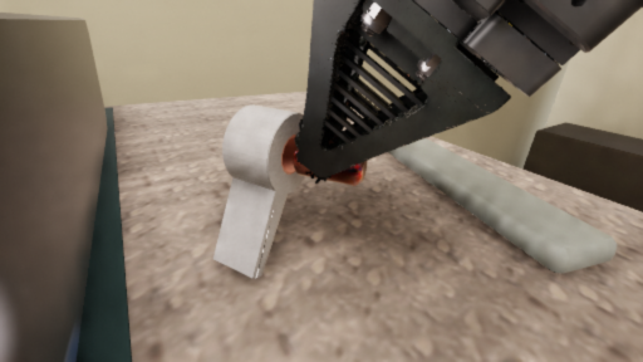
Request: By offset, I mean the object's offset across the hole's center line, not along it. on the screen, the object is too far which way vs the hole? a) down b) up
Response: a

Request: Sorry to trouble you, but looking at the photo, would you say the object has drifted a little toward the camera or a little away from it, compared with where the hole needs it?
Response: away

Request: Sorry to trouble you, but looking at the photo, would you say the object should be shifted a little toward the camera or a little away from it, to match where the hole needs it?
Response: toward

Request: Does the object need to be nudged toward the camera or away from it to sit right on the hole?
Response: Toward it

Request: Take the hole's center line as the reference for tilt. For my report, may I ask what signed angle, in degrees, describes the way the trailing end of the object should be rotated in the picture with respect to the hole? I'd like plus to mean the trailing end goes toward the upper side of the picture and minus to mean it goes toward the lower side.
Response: -3°

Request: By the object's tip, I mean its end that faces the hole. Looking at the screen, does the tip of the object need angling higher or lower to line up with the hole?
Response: Higher

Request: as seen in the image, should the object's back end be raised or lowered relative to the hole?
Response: it should be lowered.

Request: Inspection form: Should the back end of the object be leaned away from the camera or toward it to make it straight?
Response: The back end should be leaned 8° toward the camera.

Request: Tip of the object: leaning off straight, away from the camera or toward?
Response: Toward
